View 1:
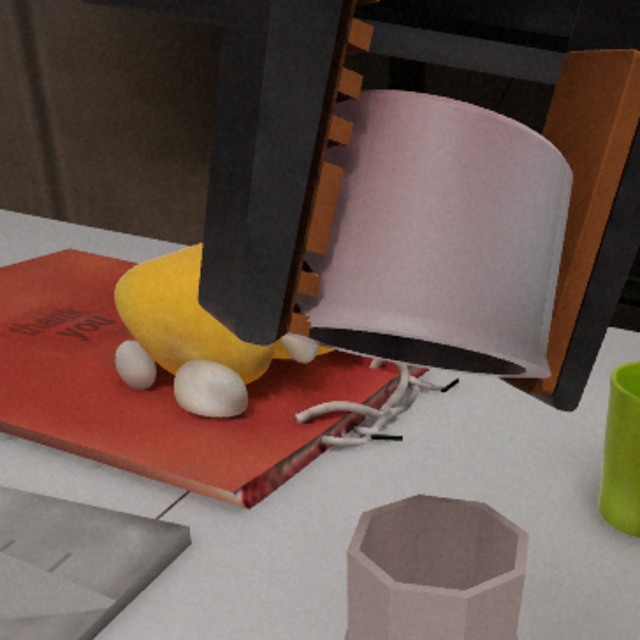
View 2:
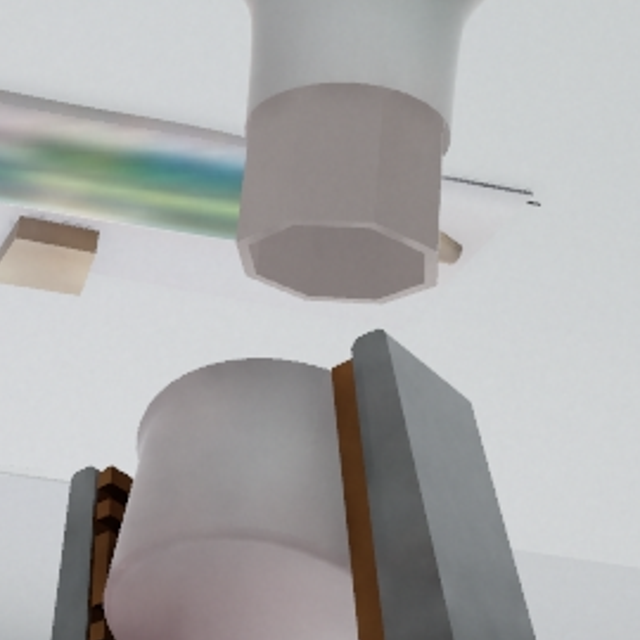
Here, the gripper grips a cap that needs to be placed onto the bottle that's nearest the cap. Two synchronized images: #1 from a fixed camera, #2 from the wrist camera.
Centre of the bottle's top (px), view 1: (440, 541)
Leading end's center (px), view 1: (415, 353)
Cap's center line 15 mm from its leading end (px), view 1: (433, 217)
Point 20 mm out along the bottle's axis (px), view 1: (451, 400)
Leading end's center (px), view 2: (277, 466)
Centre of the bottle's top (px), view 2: (336, 264)
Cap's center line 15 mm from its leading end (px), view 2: (261, 576)
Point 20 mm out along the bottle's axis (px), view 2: (322, 427)
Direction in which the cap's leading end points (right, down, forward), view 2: [0.24, -0.57, 0.79]
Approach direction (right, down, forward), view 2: [0.17, -0.89, 0.43]
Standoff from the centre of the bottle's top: 25 mm
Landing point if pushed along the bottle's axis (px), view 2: (297, 260)
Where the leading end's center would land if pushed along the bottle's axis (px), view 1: (407, 535)
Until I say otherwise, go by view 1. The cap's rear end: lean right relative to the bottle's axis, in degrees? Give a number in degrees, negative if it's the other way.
5
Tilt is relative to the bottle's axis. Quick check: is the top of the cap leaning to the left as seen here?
No.
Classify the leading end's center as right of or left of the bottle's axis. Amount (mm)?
4 mm left
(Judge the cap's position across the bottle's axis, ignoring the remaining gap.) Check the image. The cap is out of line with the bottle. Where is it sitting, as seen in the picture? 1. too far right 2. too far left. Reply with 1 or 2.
2
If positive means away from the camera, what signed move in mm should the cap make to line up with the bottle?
-1 mm
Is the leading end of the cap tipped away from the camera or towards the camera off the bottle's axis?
Towards
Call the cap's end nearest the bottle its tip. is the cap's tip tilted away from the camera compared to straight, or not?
no
